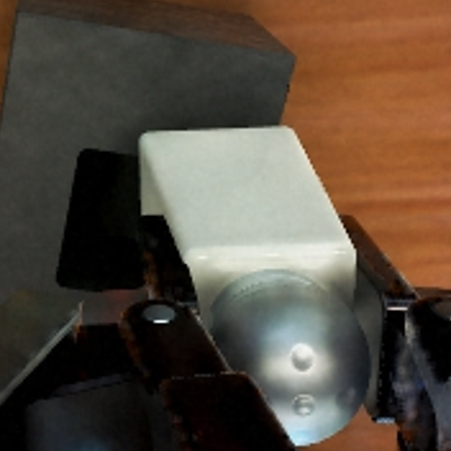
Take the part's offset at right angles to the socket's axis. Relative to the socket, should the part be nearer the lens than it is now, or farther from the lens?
Farther

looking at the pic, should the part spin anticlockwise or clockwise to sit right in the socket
clockwise

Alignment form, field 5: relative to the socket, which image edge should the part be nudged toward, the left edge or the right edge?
Left edge
